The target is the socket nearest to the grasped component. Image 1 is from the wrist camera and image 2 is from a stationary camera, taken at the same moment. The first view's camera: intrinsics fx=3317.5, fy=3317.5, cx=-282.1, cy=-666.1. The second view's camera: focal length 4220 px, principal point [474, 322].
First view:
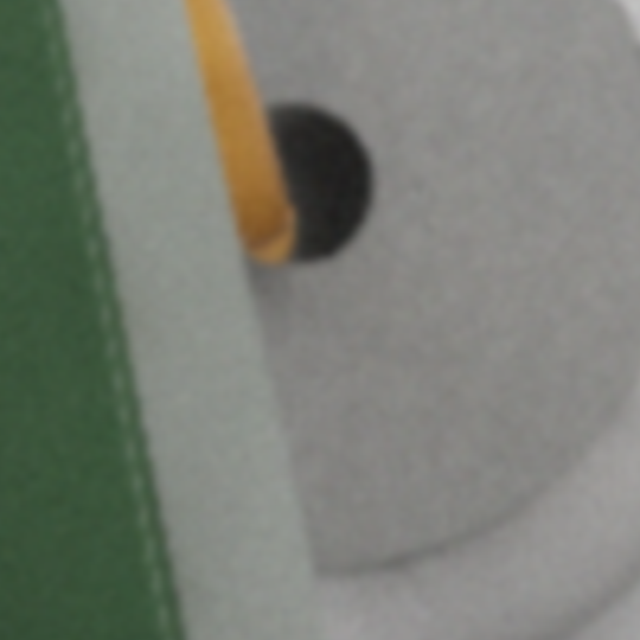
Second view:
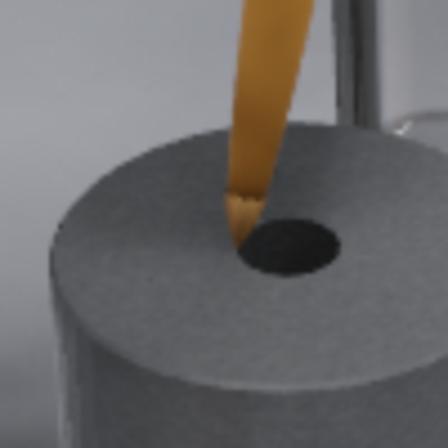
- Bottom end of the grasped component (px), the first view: [280, 262]
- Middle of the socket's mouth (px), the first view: [292, 183]
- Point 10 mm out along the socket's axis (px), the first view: [264, 139]
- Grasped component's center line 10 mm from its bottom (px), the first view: [246, 190]
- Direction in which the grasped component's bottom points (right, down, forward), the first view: [0.32, 0.63, 0.71]
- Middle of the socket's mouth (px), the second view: [288, 247]
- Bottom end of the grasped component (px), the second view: [237, 248]
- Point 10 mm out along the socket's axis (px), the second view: [286, 160]
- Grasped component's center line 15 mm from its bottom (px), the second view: [260, 113]
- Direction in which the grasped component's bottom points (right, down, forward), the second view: [-0.18, 0.86, 0.48]
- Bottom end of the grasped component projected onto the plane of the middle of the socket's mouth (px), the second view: [237, 251]
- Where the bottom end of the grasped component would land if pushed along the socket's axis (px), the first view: [281, 263]

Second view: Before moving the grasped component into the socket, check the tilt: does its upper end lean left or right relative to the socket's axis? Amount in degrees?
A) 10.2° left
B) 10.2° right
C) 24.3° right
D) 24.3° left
B

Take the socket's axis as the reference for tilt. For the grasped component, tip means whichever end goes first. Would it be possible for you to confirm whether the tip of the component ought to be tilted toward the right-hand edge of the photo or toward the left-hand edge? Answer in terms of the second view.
It ought to be tilted toward the right-hand edge.

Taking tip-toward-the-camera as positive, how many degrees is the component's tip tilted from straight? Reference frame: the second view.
4.7 degrees

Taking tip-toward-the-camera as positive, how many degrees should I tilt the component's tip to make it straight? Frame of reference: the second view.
-4.7 degrees

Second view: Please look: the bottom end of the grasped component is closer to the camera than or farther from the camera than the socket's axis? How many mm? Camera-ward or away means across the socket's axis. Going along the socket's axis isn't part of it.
0.5 mm closer
